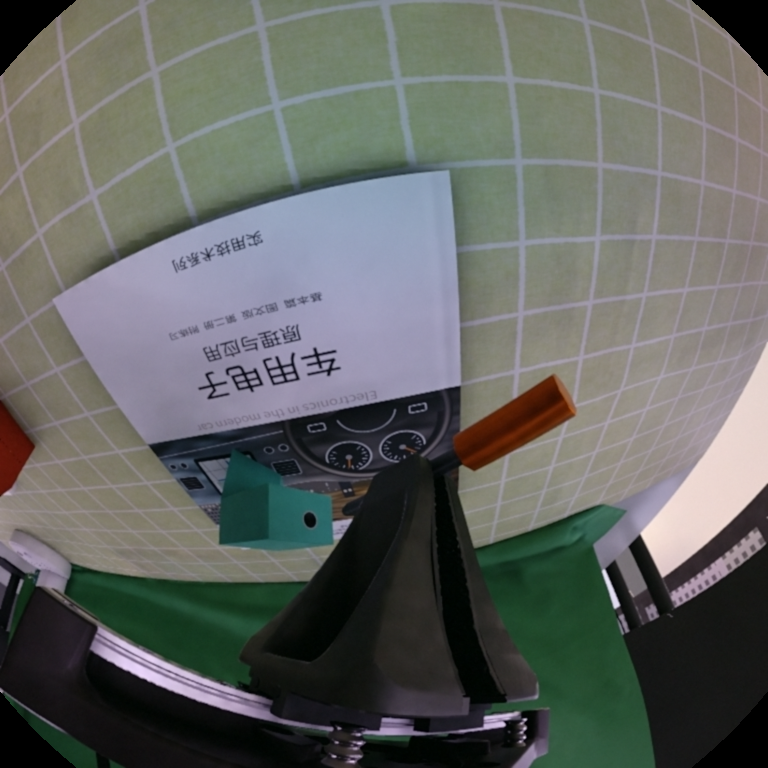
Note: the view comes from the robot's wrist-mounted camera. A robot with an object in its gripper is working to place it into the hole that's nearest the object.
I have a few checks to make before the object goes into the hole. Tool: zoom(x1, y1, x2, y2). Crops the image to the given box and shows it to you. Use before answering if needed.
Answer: zoom(270, 450, 370, 550)
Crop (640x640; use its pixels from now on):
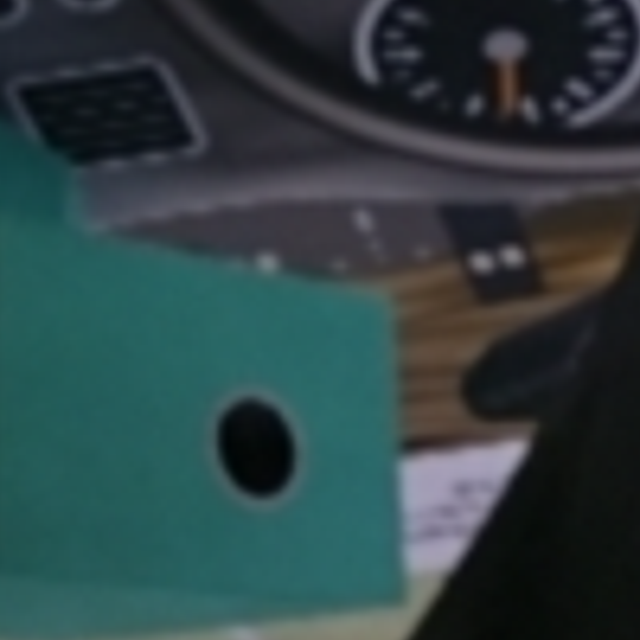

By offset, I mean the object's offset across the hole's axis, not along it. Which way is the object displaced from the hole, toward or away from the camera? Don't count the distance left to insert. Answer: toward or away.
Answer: away

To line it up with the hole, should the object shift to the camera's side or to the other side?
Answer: the camera's side

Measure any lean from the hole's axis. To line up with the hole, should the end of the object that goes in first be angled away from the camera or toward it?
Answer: toward

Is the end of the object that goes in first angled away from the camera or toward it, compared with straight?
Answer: away
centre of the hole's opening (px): (257, 448)
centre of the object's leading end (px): (485, 393)
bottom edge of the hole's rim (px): (269, 498)
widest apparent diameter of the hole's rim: 104 px
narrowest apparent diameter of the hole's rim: 78 px
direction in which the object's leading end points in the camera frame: [-0.66, 0.52, 0.54]
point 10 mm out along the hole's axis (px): (356, 427)
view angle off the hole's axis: 41.1 deg
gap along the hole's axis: 19.2 mm
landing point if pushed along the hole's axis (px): (286, 438)
